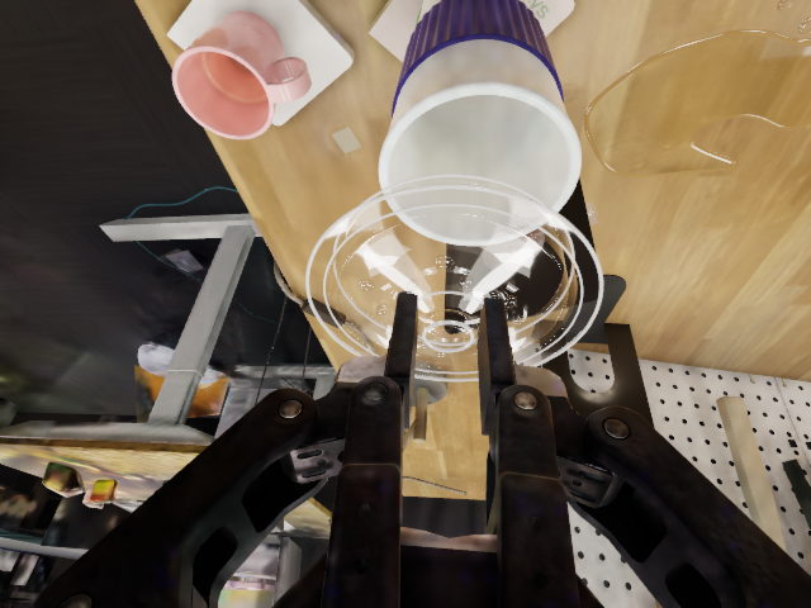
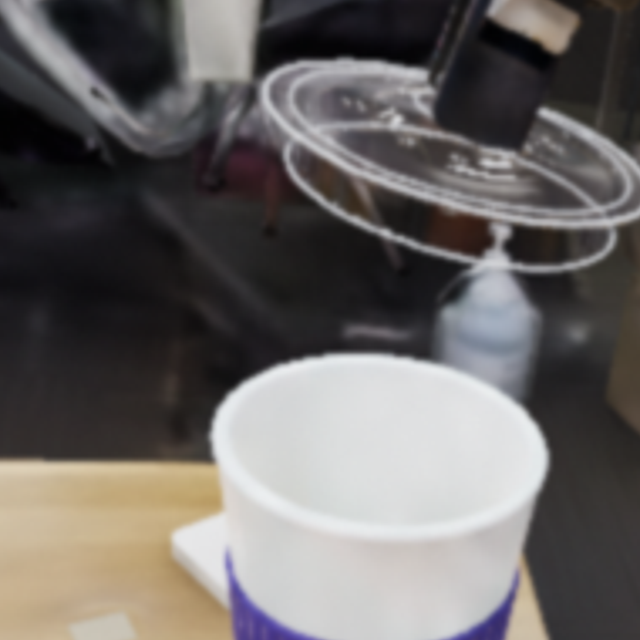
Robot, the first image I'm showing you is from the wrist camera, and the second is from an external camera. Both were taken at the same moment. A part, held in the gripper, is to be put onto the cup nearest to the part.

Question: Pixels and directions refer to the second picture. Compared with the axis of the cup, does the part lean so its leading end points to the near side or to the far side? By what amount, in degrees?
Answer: near side, 1.1°

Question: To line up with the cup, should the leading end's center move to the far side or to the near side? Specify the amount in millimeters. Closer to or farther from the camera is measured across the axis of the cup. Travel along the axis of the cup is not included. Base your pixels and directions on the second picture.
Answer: near side, 12.3 mm

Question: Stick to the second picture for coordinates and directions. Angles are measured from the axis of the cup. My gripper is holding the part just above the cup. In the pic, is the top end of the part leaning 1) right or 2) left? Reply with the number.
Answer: 1

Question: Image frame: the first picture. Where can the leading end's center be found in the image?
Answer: [450, 274]

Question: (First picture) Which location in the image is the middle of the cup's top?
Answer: [476, 180]

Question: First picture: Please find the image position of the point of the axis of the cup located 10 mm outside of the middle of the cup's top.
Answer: [477, 195]

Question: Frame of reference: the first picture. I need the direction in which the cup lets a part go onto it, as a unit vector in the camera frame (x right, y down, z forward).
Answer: [0.07, -0.82, 0.57]

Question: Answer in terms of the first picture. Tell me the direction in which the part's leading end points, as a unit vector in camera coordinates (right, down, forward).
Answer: [0.09, -0.76, 0.64]

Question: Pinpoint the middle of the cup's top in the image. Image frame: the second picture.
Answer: [386, 434]

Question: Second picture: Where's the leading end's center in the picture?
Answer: [456, 194]

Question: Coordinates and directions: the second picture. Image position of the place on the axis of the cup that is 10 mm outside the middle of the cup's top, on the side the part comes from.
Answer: [389, 403]

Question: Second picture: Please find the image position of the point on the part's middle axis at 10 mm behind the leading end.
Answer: [464, 155]

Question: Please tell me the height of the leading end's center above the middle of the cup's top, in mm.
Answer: 65.7 mm

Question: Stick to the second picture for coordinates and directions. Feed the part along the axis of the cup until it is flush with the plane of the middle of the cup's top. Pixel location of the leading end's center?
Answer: [434, 416]

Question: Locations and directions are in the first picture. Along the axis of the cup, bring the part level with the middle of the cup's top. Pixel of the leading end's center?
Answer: [453, 155]
